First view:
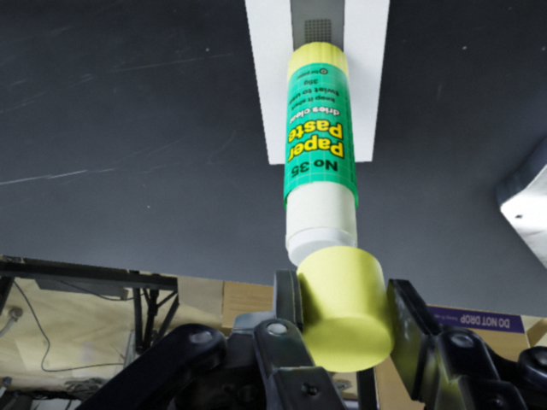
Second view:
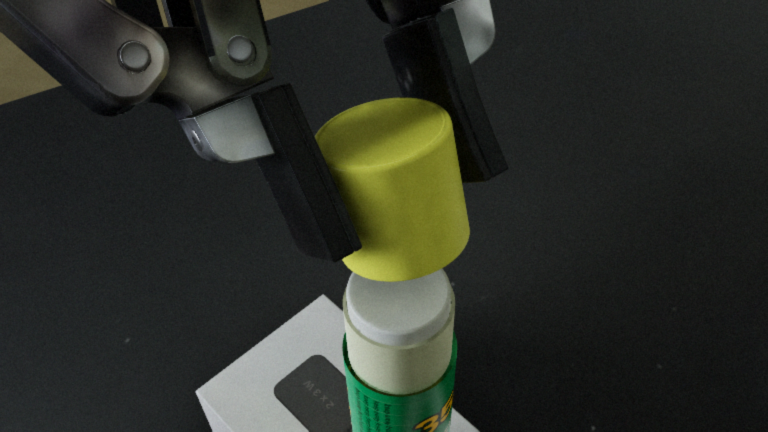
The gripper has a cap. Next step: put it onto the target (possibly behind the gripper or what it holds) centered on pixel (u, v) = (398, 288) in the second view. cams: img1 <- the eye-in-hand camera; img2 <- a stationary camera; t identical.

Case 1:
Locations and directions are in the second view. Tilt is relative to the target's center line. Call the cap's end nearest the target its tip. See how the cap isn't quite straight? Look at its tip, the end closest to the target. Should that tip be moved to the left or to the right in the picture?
Left
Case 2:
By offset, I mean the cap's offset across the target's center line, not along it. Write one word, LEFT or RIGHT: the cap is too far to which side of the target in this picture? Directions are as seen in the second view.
RIGHT
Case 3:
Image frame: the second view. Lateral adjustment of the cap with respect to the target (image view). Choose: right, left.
Left
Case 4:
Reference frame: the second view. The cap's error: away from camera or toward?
Away from the camera.
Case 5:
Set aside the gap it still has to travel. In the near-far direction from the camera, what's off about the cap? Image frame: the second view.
It's too far from the camera.
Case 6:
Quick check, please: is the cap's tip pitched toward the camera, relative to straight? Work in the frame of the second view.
Yes
